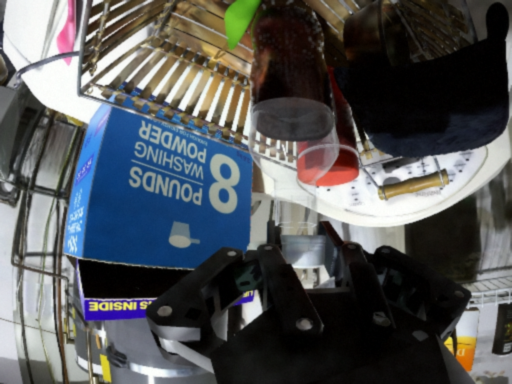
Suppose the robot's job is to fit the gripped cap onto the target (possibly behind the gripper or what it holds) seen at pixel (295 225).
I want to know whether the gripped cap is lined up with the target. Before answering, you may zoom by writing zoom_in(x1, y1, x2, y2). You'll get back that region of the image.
zoom_in(240, 180, 340, 280)
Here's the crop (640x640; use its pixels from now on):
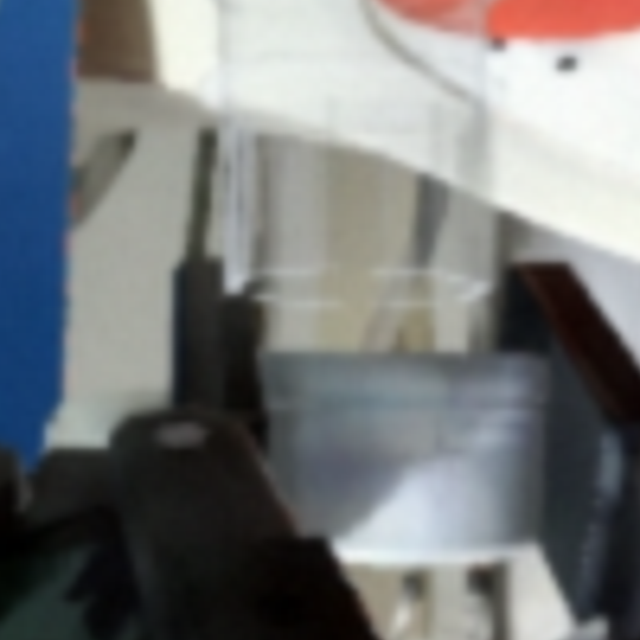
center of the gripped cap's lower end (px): (393,355)
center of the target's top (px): (355,289)
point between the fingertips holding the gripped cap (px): (367,332)
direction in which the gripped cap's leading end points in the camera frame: [0.04, -0.98, 0.20]
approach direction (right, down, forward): [0.05, -0.96, 0.27]
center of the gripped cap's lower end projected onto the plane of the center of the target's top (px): (394,300)
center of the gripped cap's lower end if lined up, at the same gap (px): (354,347)

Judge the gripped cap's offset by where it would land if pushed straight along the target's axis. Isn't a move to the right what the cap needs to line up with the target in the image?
No

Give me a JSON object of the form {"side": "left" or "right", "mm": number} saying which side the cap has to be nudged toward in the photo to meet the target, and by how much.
{"side": "left", "mm": 3.8}

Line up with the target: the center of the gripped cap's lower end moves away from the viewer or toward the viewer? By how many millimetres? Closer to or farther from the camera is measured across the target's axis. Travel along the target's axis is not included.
Can't tell exactly from this view: somewhere between 16.0 mm toward and 2.0 mm away. I'd look again from closer, or from another side.

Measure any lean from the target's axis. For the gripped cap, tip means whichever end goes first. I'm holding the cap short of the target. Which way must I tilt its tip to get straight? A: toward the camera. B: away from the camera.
B
